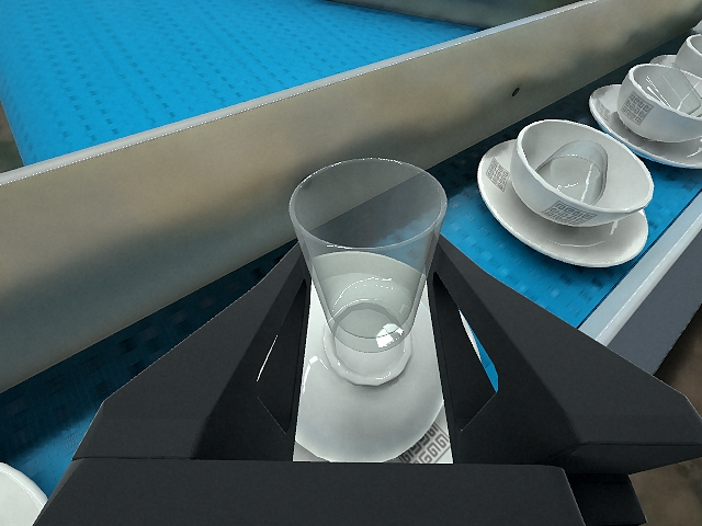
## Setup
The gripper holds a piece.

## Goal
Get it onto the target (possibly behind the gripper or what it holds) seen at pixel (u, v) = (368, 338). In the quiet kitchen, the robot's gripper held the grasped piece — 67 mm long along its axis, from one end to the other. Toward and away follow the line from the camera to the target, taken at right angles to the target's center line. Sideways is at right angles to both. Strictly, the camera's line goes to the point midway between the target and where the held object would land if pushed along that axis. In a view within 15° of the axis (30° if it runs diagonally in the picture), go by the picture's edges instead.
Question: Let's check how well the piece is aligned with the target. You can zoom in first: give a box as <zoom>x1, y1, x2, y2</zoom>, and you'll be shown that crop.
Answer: <zoom>250, 170, 530, 450</zoom>
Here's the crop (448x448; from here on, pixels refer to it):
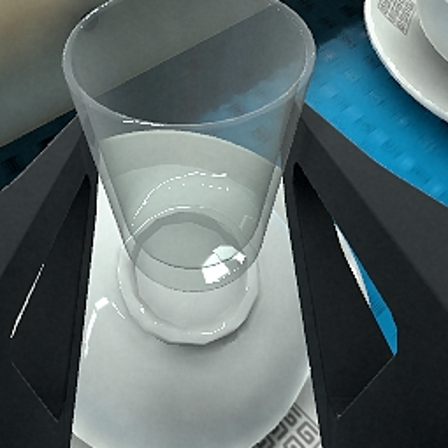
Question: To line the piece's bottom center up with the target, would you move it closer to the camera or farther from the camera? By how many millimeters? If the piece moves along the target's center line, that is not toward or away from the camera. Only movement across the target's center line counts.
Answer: 5.3 mm closer
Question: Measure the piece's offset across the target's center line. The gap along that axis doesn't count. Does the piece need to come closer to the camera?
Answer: Yes.
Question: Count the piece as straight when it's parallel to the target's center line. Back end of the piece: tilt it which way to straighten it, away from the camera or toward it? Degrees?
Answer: Toward the camera, 8°
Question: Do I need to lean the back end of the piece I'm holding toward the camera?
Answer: Yes.
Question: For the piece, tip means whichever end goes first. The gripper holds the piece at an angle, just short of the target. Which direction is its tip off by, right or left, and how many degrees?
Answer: Right, 13 degrees
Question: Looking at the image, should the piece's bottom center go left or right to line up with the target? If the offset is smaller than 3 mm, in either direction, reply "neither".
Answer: right
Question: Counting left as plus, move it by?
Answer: -3.7 mm
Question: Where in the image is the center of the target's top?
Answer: (189, 268)
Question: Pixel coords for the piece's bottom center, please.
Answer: (192, 231)
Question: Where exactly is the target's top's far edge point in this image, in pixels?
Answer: (215, 208)
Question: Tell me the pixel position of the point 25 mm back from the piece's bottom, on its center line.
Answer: (190, 178)
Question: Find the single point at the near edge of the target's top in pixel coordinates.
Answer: (158, 338)
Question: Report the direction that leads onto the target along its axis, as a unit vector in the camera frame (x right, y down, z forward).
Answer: [-0.09, 0.50, 0.86]
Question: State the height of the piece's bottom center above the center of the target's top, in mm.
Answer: 15.9
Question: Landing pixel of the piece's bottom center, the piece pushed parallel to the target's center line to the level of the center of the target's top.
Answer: (185, 249)
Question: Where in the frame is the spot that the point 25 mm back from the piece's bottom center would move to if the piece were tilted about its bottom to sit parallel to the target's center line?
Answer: (206, 196)
